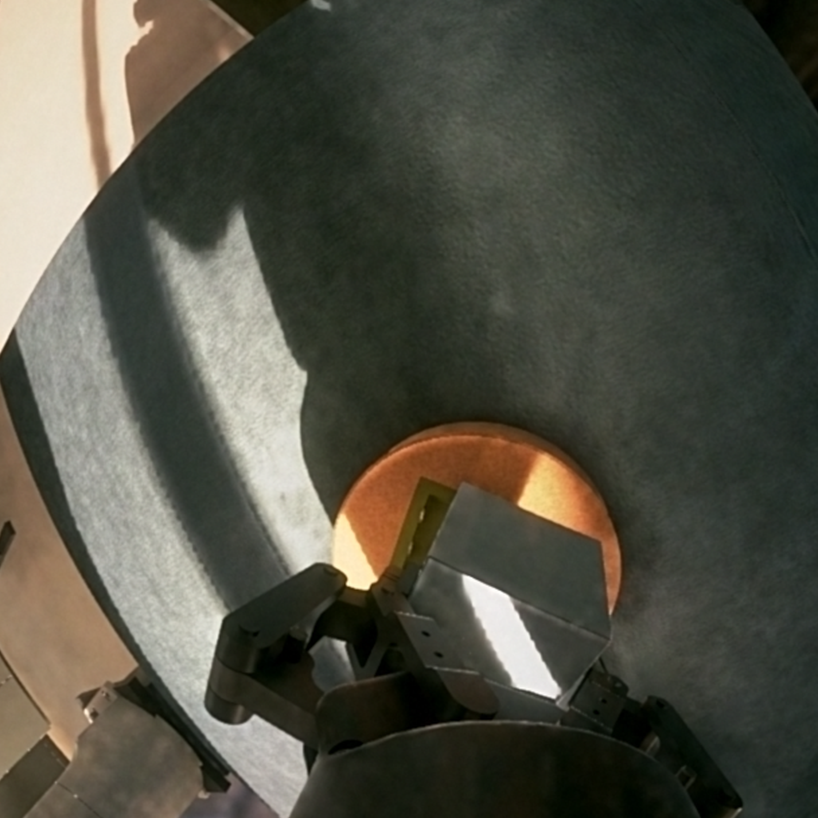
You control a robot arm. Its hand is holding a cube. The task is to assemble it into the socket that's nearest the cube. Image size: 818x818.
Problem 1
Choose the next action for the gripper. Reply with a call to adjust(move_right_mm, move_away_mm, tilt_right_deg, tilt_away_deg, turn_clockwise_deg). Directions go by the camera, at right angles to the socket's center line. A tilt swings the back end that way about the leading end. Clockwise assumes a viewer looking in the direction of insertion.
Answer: adjust(-14.6, 20.0, 0, -1, -2)
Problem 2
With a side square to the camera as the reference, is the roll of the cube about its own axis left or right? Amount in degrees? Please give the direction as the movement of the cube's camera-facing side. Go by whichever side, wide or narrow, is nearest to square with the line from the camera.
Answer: right, 17°
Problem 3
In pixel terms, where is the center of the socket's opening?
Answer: [471, 579]
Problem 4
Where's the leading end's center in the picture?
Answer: [502, 572]
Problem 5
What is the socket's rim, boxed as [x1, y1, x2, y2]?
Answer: [389, 493, 563, 651]
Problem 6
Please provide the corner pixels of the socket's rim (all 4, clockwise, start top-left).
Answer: [428, 493], [563, 547], [508, 651], [389, 604]
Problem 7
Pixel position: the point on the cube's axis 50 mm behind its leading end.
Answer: [491, 637]
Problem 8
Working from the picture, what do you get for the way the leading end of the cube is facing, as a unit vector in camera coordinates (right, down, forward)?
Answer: [0.10, -0.28, 0.95]
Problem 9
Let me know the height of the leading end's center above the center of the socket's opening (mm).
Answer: 21.1 mm
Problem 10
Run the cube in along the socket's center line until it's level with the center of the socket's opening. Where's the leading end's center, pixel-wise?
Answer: [505, 552]
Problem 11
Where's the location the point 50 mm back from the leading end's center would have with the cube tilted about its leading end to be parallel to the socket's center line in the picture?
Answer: [492, 635]
